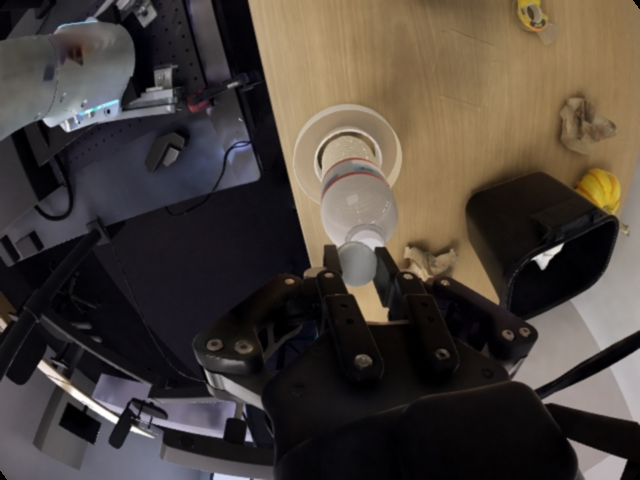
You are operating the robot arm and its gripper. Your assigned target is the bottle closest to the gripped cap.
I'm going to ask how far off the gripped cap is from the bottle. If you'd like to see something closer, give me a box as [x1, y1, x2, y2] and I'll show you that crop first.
[300, 200, 420, 320]
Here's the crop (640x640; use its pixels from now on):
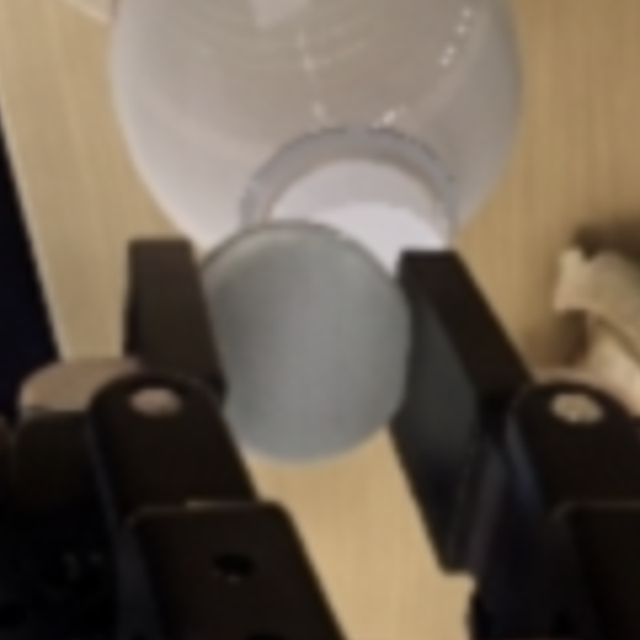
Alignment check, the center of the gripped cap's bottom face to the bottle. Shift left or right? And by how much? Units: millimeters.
right, 9.9 mm
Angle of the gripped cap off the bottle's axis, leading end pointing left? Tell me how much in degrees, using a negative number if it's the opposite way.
9
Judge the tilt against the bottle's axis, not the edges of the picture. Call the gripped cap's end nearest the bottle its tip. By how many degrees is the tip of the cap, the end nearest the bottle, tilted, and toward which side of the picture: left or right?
9° to the left
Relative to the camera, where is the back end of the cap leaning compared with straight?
Toward the camera
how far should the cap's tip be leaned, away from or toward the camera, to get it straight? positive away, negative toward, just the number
-30°
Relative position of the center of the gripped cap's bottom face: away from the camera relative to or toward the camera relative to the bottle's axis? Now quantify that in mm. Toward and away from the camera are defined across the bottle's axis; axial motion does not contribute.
away, 0.5 mm
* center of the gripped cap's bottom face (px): (287, 335)
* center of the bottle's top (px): (359, 276)
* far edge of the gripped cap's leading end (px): (315, 444)
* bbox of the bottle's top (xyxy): [271, 203, 446, 343]
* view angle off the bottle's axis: 39°
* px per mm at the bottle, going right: 8.0
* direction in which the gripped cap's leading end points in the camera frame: [-0.04, -0.08, 1.00]
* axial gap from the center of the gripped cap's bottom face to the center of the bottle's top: 8.3 mm
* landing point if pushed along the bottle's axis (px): (281, 292)
